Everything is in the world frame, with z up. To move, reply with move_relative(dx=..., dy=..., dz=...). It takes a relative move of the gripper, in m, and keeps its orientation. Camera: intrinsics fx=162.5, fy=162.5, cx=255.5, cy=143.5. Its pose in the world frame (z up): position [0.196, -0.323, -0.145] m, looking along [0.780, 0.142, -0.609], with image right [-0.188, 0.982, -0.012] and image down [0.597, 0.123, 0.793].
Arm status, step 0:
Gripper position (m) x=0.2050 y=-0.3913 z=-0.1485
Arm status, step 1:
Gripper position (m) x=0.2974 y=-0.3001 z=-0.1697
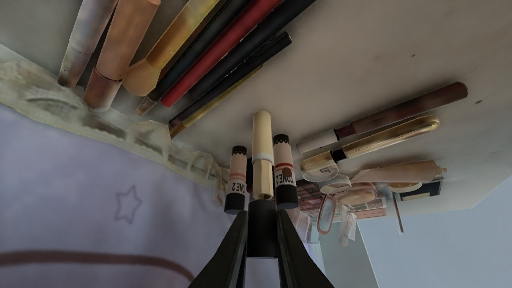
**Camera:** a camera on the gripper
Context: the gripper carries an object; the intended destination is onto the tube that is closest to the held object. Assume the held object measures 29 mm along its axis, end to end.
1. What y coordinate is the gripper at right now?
-0.3001
